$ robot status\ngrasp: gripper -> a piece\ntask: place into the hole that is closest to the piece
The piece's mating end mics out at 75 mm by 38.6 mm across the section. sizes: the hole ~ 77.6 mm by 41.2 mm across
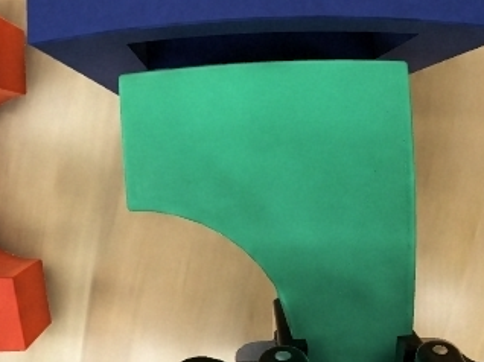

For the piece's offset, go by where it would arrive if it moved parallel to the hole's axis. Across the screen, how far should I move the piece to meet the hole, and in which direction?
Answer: 3 mm to the right
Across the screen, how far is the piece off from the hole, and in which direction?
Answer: 3 mm to the left
